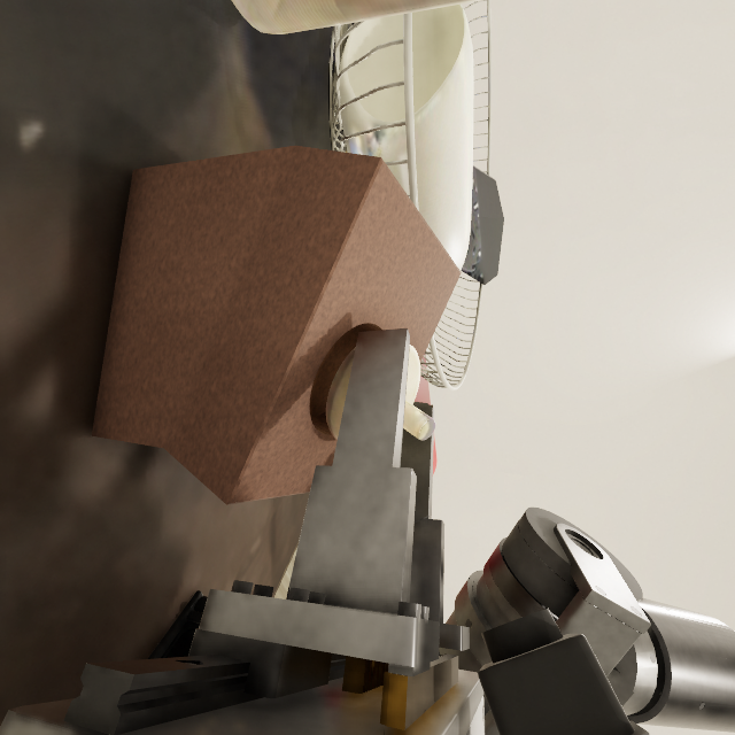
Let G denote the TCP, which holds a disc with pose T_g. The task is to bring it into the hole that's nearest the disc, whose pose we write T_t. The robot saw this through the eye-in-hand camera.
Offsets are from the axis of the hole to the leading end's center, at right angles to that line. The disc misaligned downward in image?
Yes

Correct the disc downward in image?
No

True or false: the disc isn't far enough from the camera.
False

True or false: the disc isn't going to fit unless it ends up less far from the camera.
True

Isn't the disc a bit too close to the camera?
No
